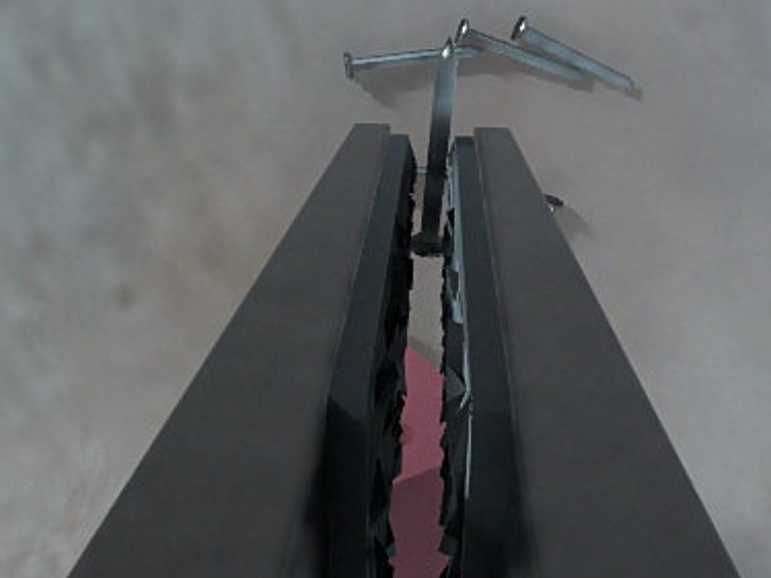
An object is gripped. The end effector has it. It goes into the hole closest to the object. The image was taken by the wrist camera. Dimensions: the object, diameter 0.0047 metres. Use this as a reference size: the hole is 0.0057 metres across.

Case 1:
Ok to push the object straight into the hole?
No. Tilt the object's back end 5.8° left and 10.9° away from the camera, pivoting on its leading end. Move the object 4.8 mm left and 10.2 mm away from the camera. Then push it straight in.
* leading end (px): (428, 247)
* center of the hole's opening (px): (395, 434)
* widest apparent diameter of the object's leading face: 41 px
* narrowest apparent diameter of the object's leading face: 21 px
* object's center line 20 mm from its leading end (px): (445, 76)
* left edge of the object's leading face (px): (407, 246)
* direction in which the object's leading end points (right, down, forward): [-0.10, 0.85, 0.53]
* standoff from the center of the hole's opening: 31.4 mm
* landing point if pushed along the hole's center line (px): (433, 478)
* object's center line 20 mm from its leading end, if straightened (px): (423, 66)
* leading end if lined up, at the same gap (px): (386, 220)
